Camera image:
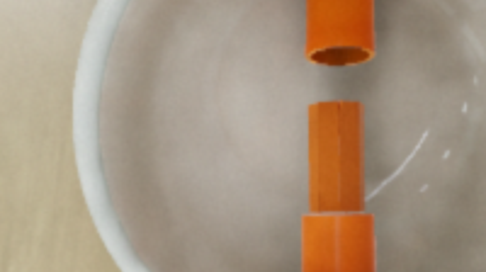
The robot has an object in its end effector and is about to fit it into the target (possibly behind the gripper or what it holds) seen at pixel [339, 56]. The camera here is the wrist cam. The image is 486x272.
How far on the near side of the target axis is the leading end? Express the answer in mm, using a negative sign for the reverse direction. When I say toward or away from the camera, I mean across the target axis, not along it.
4.9
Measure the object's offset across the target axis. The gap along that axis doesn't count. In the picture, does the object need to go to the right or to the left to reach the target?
It needs to go to the right.
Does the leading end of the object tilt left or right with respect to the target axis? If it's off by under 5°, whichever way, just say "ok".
ok
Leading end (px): (335, 104)
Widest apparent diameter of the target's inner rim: 60 px
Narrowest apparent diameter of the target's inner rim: 17 px
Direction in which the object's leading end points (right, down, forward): [-0.02, -1.00, -0.01]
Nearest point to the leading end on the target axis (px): (339, 109)
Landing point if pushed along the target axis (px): (335, 50)
